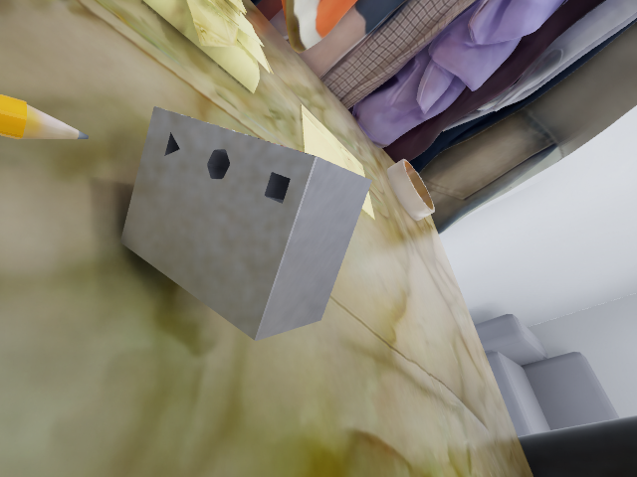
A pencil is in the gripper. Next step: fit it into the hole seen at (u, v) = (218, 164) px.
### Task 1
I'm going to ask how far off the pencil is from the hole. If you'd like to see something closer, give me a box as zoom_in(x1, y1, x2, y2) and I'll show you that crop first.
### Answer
zoom_in(40, 50, 310, 320)
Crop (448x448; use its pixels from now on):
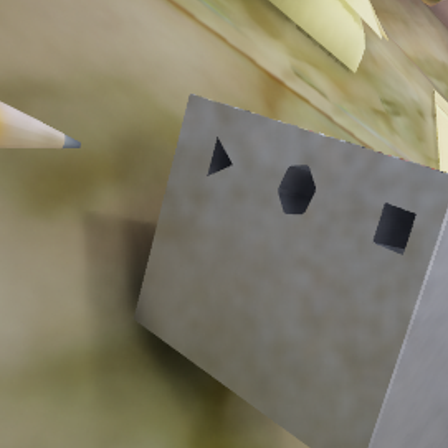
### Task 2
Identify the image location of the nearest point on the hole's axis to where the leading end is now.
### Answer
(119,141)
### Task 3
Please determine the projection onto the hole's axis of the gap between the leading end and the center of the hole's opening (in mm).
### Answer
28.4 mm
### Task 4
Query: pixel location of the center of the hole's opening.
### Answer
(296,189)
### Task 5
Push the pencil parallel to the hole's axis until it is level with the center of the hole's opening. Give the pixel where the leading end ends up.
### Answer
(256,190)
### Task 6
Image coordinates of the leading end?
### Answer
(79,145)
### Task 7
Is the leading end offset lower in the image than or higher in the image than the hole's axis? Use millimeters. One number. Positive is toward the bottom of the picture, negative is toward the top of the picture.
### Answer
1.8
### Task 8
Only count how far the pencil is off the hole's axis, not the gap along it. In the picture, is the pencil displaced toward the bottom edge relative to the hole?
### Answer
Yes
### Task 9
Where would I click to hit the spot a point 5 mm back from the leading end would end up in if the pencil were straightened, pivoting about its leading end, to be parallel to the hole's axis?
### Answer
(36,134)
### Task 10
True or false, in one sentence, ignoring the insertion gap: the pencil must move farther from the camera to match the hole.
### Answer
False, it must not move farther from the camera.
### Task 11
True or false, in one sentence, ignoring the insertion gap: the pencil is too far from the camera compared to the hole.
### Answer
True, it is too far from the camera.
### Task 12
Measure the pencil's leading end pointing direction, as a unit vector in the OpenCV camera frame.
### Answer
[0.63, 0.06, 0.77]
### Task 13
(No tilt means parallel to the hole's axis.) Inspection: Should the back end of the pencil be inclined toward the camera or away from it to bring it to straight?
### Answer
The back end should be inclined 8° toward the camera.
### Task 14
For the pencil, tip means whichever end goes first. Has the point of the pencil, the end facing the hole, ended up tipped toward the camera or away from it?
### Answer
Toward the camera
